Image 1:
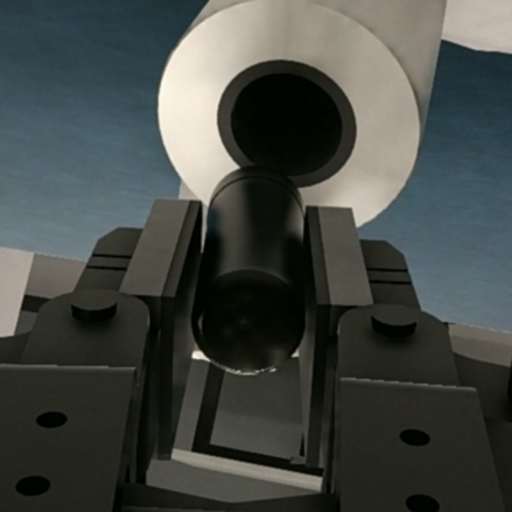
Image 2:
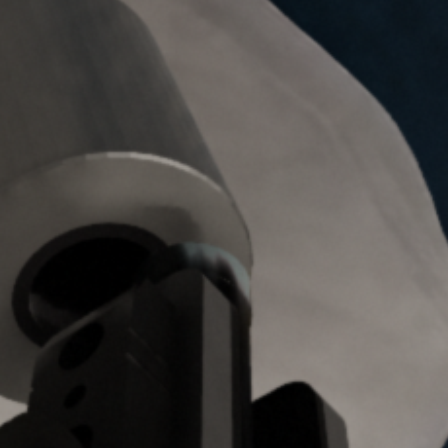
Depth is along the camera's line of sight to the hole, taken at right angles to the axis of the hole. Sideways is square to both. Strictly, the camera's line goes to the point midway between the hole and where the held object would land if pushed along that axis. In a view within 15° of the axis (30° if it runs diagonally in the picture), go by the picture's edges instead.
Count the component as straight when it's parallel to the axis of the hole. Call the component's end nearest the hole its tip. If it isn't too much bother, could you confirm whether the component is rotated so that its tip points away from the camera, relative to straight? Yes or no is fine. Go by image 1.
Yes
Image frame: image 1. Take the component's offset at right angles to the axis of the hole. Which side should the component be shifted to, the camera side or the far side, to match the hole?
The camera side, 12.4 mm.
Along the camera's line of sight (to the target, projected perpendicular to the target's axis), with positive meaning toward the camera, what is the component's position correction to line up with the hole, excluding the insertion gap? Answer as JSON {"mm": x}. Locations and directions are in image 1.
{"mm": 12.4}
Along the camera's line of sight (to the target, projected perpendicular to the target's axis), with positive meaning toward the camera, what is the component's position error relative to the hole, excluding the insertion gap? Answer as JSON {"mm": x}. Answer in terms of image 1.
{"mm": -12.4}
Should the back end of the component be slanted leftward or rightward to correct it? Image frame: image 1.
It should be slanted leftward.
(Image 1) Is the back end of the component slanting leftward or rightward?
It slants rightward.
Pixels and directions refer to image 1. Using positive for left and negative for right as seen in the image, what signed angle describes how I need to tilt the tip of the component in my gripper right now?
-6.3°
